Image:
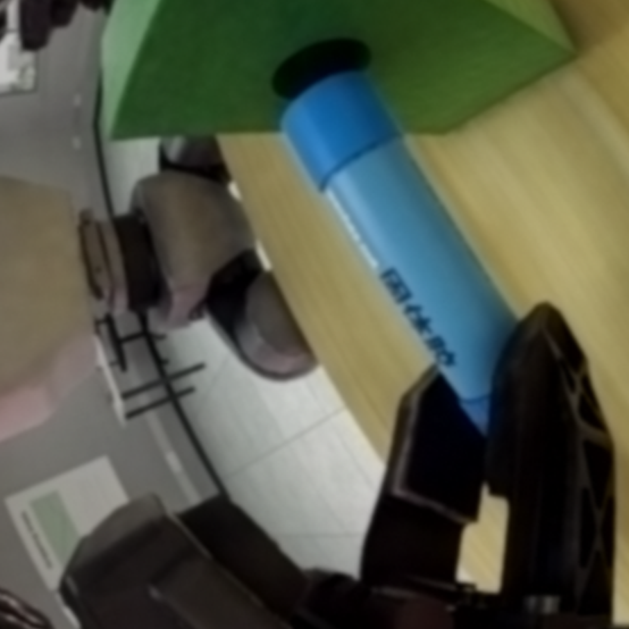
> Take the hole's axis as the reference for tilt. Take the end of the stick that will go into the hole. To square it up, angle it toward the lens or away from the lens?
Away from the lens
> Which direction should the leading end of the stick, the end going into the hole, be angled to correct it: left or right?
right
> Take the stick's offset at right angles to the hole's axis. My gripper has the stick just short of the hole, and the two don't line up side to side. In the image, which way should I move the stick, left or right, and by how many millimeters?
Right, 1.9 mm
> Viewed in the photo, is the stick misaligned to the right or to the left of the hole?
Left
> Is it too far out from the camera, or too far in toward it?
Too far out from the camera, 3.4 mm.
